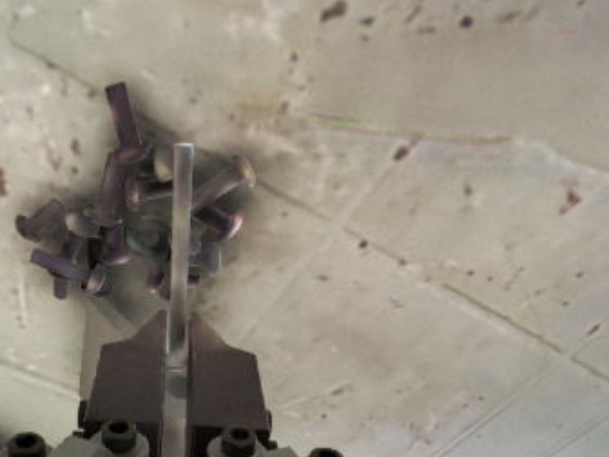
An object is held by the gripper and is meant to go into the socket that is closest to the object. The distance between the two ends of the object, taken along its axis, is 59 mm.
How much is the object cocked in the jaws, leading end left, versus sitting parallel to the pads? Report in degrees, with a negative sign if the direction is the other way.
-2
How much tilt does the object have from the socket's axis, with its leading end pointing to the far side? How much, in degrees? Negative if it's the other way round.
-1
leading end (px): (175, 366)
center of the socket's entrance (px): (181, 387)
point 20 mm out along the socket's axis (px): (195, 329)
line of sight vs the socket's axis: 45°
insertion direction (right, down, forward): [-0.19, 0.74, 0.64]
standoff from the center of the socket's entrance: 7.2 mm
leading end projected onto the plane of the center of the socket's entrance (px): (171, 386)
